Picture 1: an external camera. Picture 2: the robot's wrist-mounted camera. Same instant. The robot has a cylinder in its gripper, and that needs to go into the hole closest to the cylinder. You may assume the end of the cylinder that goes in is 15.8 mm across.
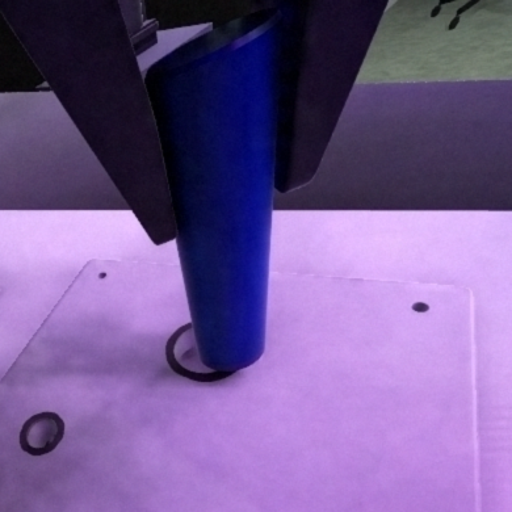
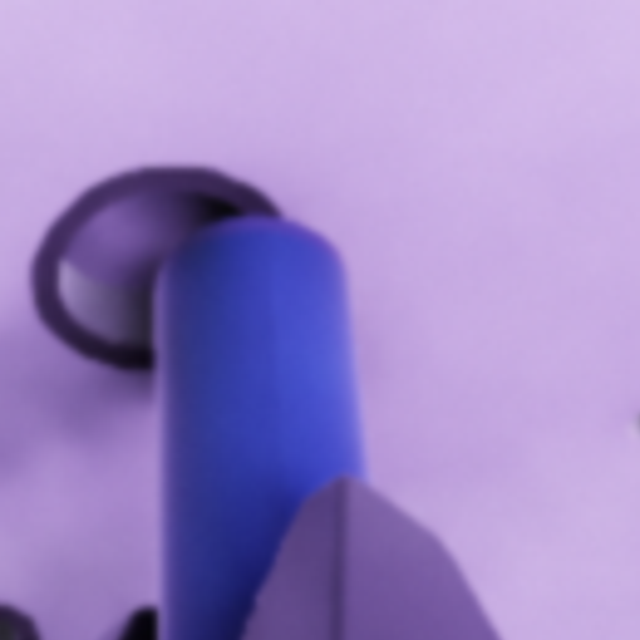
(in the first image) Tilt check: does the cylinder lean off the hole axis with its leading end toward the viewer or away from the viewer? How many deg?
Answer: 3° toward
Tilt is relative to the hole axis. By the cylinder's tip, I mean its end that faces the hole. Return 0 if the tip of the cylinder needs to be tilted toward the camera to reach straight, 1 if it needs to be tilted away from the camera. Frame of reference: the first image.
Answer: 1
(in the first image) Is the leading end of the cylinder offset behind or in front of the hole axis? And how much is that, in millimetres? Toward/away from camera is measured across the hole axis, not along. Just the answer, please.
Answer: 3.4 mm in front
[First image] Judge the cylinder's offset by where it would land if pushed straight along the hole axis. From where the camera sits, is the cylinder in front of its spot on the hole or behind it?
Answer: in front
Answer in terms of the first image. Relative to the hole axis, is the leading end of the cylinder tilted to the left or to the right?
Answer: right
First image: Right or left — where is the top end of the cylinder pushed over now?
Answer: It is pushed over to the left.
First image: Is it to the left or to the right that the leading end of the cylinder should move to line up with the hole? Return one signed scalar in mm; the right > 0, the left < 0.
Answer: -6.1
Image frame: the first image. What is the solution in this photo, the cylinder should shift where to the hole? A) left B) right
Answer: A
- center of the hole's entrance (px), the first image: (205, 347)
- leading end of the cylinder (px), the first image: (230, 348)
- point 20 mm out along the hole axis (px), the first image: (206, 281)
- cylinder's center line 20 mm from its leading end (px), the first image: (225, 274)
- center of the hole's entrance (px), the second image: (162, 272)
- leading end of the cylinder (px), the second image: (252, 286)
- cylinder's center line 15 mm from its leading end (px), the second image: (261, 416)
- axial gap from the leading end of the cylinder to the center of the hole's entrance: 3.3 mm
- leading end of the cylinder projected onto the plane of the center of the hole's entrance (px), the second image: (245, 261)
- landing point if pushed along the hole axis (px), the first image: (229, 357)
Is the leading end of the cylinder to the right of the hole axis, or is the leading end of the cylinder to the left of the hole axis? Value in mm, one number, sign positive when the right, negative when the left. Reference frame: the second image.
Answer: 6.9
